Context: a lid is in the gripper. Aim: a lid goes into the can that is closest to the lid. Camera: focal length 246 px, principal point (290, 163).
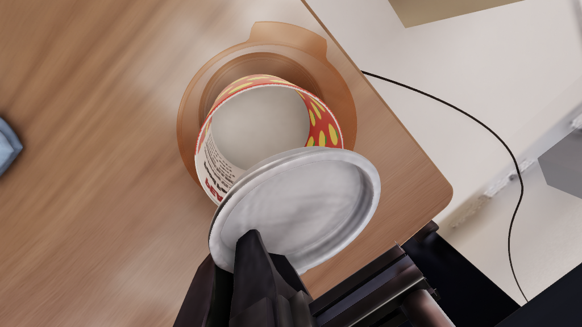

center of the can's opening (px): (273, 161)
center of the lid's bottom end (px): (294, 208)
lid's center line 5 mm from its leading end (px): (298, 217)
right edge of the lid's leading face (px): (359, 177)
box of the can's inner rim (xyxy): [198, 86, 342, 220]
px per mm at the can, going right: 2.4
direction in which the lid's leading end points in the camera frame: [-0.36, -0.59, 0.72]
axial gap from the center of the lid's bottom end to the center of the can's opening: 13.6 mm
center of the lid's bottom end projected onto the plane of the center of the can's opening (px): (287, 191)

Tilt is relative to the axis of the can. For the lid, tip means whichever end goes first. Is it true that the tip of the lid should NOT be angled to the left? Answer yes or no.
yes

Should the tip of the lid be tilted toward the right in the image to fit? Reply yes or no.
yes

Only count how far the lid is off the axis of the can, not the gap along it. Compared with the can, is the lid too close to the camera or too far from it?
Too far

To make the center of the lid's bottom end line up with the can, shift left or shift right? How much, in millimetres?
left, 1.2 mm

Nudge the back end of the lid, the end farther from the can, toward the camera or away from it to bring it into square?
Toward the camera
